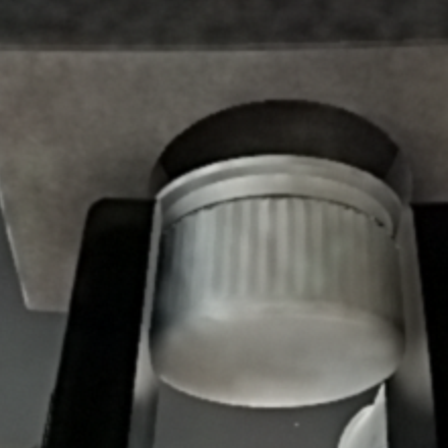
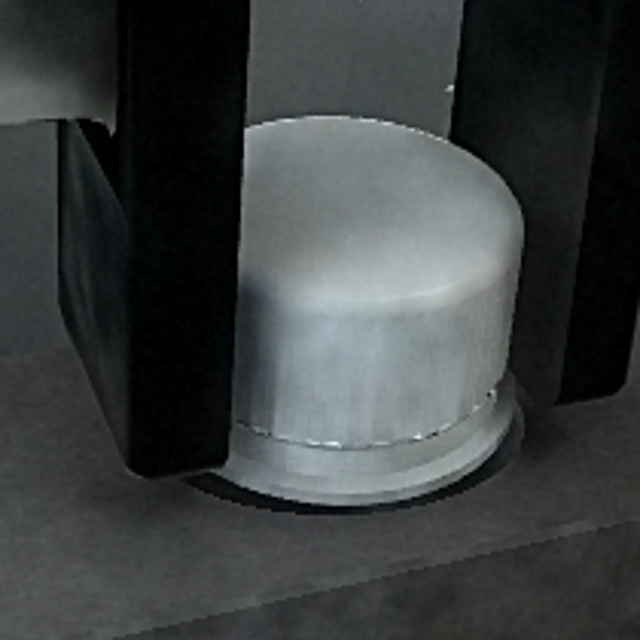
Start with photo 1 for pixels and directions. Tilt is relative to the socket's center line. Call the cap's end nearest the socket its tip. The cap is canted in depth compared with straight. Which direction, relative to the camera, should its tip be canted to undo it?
Away from the camera
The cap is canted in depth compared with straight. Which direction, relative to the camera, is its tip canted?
Toward the camera
